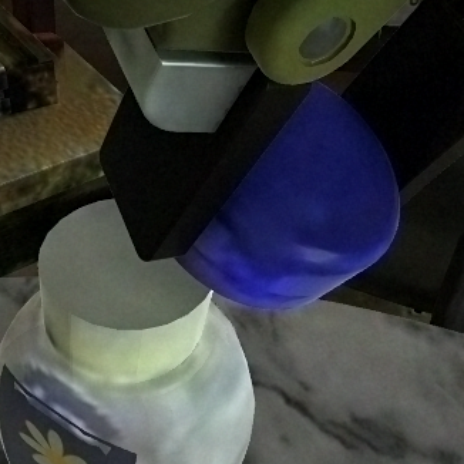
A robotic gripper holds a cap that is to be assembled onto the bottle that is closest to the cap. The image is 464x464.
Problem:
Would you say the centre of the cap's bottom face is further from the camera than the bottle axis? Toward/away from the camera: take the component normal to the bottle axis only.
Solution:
no

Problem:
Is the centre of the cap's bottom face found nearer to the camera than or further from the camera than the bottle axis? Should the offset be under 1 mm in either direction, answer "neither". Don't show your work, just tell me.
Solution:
nearer

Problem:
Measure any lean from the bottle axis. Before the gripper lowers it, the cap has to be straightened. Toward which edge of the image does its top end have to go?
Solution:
Left

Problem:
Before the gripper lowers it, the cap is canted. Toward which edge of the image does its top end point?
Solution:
Right

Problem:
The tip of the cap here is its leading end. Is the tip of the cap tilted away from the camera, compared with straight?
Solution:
Yes

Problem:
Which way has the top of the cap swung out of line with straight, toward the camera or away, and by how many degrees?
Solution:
Toward the camera, 10°

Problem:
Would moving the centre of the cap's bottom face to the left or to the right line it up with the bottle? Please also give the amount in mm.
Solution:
20.9 mm left
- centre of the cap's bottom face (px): (248, 208)
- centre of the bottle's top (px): (129, 257)
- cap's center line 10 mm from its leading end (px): (279, 175)
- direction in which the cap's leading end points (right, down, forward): [-0.41, 0.47, 0.78]
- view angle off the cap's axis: 46°
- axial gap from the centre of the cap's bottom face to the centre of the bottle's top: 19.9 mm
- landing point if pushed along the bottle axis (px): (230, 281)
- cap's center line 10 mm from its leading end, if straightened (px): (259, 163)
